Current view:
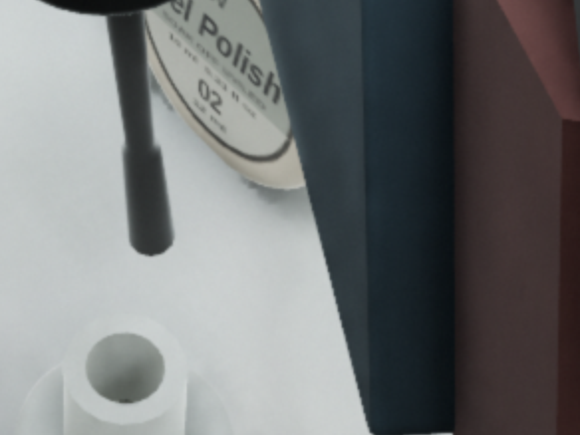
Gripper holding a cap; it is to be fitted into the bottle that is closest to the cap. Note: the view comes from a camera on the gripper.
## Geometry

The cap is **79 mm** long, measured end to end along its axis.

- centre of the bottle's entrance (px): (125, 367)
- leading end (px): (151, 235)
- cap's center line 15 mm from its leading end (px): (138, 125)
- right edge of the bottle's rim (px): (165, 369)
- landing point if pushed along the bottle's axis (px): (147, 364)
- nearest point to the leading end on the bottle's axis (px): (127, 238)
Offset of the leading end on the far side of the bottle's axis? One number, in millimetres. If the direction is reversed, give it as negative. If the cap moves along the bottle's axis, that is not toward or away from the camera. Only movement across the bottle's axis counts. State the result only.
0.4
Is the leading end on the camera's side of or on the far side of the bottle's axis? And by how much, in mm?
0.4 mm to the far side
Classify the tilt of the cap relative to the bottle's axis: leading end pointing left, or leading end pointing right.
right
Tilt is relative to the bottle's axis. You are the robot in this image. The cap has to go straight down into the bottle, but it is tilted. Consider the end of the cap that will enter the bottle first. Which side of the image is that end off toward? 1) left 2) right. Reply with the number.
2
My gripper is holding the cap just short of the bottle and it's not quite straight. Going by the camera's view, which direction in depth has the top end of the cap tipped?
Toward the camera
